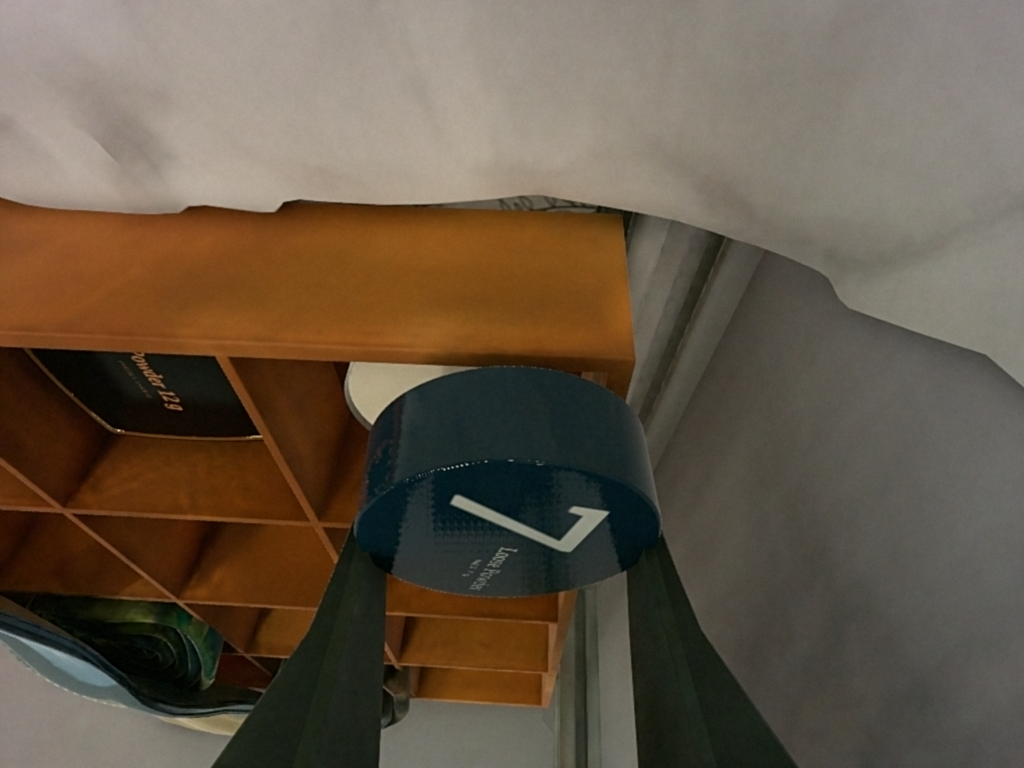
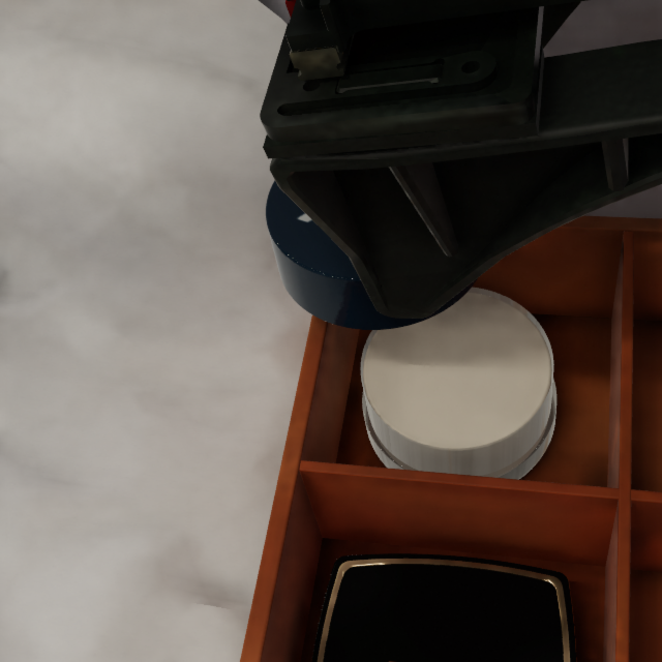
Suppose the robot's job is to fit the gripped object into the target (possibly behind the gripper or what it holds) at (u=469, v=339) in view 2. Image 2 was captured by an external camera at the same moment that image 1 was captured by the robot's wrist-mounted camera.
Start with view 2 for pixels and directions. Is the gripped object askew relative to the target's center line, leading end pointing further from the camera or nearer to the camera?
Nearer
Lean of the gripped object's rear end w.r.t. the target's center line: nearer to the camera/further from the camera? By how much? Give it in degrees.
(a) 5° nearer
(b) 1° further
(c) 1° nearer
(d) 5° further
d
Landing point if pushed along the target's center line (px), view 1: x=510, y=407
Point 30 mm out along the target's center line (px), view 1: x=415, y=574
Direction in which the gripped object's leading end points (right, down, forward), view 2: [0.14, 0.63, 0.77]
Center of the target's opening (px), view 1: x=434, y=463
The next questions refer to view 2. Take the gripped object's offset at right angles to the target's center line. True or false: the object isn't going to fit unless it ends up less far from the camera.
True
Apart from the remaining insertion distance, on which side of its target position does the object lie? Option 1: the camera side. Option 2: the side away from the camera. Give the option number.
2
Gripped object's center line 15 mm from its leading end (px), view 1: x=508, y=519
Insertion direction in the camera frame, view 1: [0.06, -0.78, 0.63]
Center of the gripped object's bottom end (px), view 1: x=507, y=455
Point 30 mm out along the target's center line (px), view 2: x=466, y=273
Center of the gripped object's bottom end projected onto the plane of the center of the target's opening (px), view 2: x=385, y=276
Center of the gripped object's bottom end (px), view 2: x=381, y=248
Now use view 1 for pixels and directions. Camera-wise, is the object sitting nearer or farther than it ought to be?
nearer
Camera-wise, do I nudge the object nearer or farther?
farther
